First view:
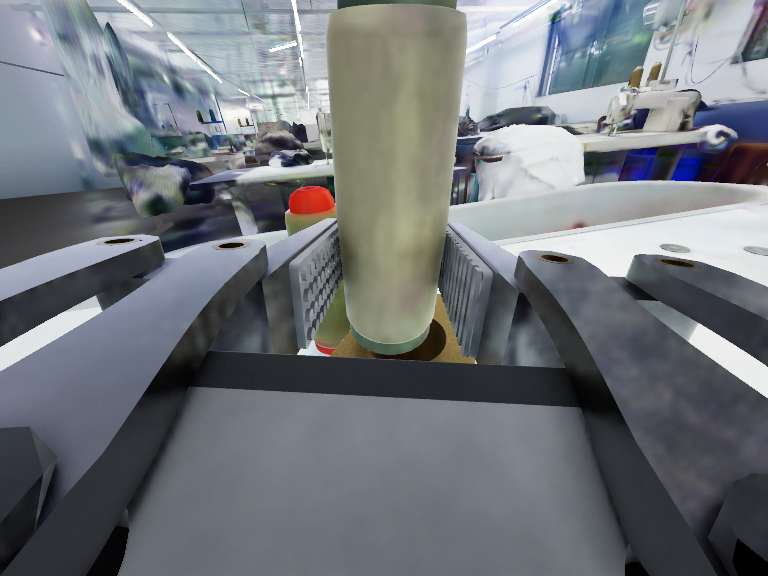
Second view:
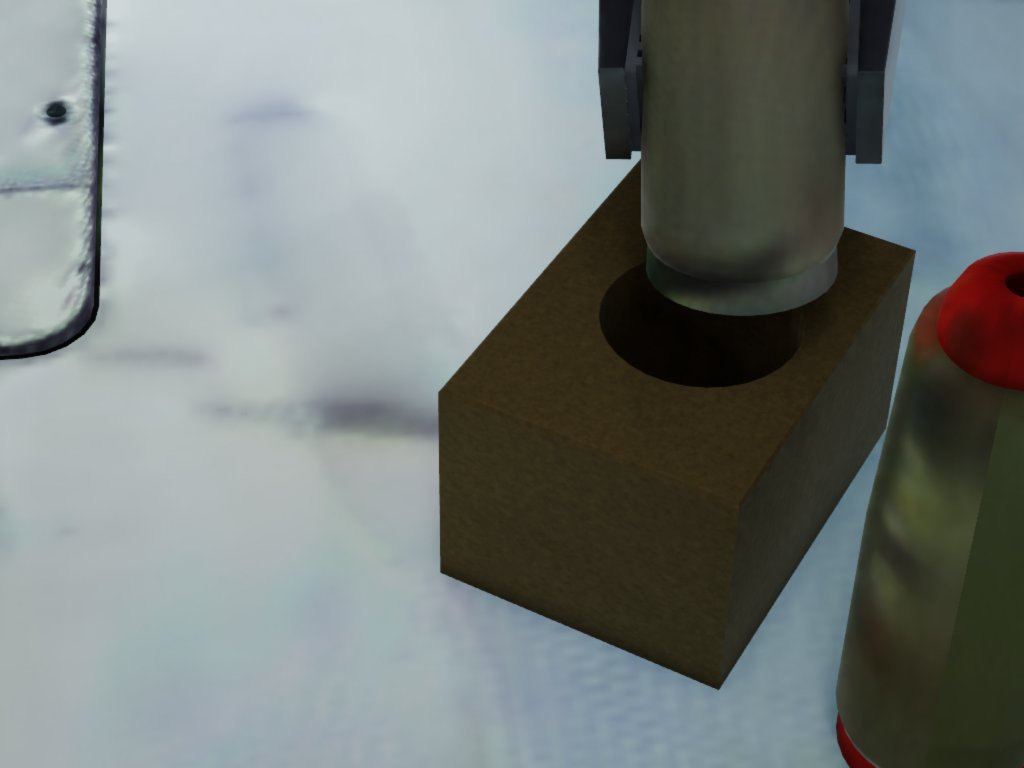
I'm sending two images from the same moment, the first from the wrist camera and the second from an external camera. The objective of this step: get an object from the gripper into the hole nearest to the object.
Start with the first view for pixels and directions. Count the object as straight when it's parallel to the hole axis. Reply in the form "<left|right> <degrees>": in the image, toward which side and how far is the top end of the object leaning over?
right 4.0

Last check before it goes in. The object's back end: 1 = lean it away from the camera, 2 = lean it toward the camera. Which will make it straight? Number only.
1

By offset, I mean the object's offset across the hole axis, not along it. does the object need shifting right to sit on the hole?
yes

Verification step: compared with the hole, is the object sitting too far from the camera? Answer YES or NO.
NO

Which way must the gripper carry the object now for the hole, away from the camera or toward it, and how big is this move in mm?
Away from the camera, 2.9 mm.

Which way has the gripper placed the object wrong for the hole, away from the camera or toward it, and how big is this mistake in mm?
Toward the camera, 2.9 mm.
